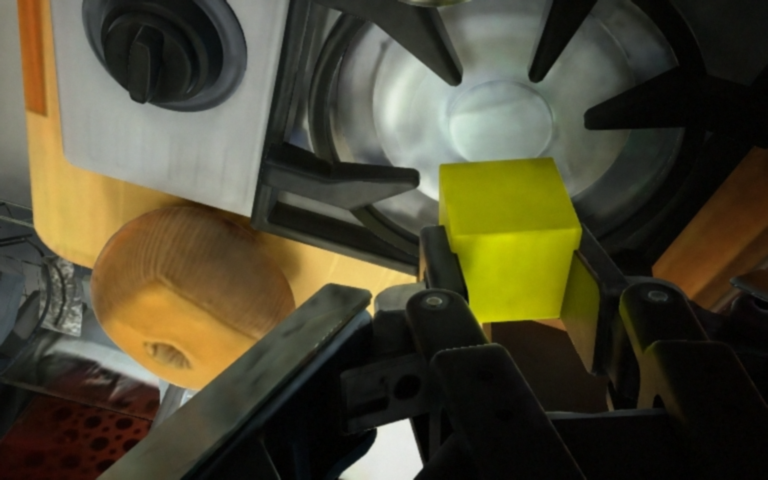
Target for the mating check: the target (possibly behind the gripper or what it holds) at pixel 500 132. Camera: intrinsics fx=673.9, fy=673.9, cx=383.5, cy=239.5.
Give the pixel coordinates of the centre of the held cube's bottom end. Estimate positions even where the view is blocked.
(493, 204)
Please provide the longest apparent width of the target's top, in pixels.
100 px
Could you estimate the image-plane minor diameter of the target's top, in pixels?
82 px
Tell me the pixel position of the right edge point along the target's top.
(551, 131)
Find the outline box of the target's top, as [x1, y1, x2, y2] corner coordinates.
[451, 89, 550, 171]
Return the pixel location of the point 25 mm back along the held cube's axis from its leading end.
(509, 268)
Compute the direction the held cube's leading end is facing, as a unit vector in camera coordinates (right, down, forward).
[-0.04, -0.66, 0.75]
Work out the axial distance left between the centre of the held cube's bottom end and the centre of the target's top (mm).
30.6 mm
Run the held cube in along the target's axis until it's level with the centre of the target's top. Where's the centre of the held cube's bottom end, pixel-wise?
(494, 138)
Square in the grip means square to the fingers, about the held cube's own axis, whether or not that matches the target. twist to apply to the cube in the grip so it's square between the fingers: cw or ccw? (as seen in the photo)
cw
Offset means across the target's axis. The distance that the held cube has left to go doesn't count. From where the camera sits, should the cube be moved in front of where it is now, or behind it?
in front
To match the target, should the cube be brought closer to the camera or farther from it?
Closer
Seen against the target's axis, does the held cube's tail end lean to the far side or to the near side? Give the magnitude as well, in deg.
near side, 2 degrees
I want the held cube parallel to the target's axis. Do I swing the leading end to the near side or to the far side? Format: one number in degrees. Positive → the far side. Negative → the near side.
-2
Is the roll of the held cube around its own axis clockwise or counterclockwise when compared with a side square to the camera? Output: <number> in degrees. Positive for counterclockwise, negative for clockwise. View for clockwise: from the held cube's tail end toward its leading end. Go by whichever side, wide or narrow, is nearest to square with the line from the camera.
-14
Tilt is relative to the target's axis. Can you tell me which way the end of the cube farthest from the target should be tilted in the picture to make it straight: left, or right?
Left
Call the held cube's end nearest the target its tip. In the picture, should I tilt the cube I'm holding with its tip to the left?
No
